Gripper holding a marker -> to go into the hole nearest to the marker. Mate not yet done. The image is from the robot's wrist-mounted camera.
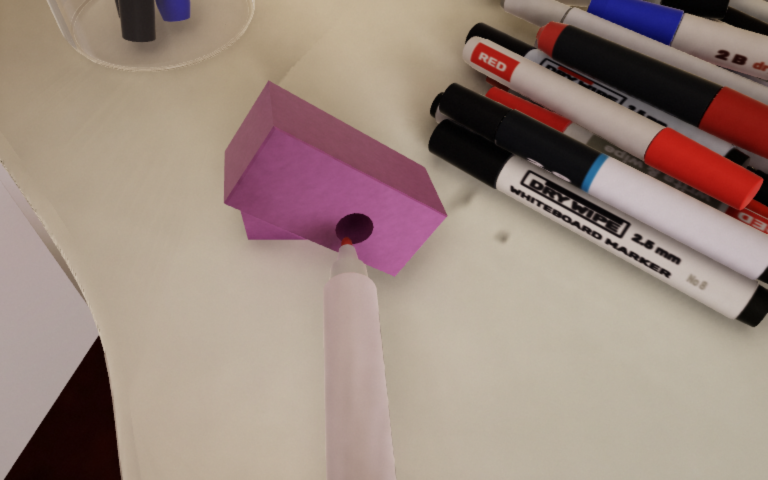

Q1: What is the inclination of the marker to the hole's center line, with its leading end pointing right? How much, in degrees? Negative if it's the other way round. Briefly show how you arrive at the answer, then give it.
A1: Leading end at (346, 237)
50 mm back along its center line: (354, 368)
If it were straight, that would be at (375, 362)
The difference has a component of 22.3 px left
At about 4.1 px/mm, that's 22.3 / 4.1 = 5.4 mm
Its rear end leans asin(5.4 / 50) = 6° that way, so its leading end points right
Answer: 6

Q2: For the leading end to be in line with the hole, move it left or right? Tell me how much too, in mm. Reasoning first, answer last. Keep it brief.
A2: Leading end at (346, 237), hole at (354, 228)
Gap along the axis ≈ 3.6 mm
Pushed straight in, it lands at (344, 230)
Its miss has a component of 10.1 px left
Scale that way ≈ 3.21 px/mm
Offset = 10.1 / 3.21 = 3.1 mm
Answer: 3.1 mm right

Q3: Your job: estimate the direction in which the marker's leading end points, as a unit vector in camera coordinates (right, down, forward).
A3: [-0.09, -0.64, 0.76]

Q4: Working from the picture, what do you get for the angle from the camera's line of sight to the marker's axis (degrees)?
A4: 40

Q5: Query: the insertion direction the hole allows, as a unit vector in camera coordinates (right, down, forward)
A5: [-0.19, -0.61, 0.77]
